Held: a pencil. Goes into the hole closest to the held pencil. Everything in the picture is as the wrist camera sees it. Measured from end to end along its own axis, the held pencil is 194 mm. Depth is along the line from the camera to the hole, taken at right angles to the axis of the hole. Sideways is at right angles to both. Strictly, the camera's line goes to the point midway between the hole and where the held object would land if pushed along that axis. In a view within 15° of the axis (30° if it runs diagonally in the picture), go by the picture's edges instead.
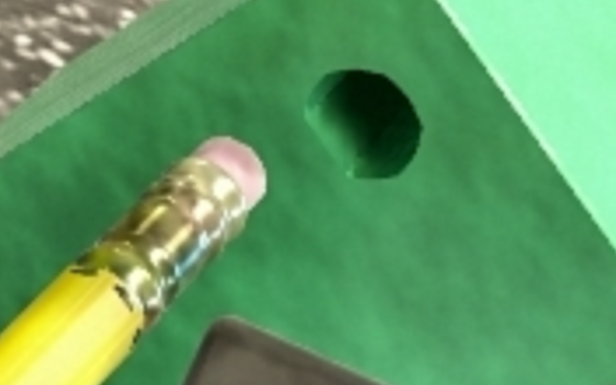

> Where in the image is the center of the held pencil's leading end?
(235, 167)
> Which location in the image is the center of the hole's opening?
(362, 124)
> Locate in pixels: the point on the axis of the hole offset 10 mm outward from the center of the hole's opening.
(312, 179)
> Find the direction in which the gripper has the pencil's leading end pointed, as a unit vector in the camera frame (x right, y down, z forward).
[0.54, -0.49, 0.68]
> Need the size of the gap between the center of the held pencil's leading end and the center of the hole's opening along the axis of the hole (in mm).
7.2 mm
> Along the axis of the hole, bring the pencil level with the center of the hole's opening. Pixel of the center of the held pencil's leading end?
(272, 128)
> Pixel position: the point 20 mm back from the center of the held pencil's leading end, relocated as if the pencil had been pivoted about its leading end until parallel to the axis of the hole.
(122, 284)
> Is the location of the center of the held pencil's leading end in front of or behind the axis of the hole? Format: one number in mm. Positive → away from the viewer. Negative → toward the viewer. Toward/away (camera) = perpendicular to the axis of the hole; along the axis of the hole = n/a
6.2
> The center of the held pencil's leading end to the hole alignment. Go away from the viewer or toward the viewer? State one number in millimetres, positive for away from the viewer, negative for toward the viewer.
-6.2
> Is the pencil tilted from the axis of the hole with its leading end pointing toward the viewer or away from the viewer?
toward
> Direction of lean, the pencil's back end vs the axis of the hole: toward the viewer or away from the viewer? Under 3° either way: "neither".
away
